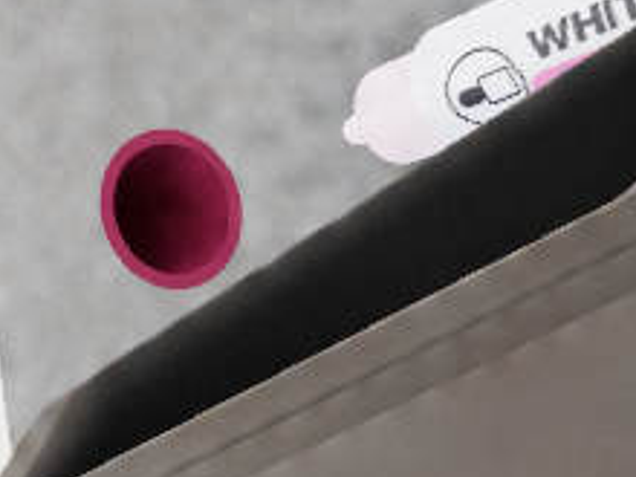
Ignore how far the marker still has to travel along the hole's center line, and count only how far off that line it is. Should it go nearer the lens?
Yes
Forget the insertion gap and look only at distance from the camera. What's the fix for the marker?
Move it toward the camera.
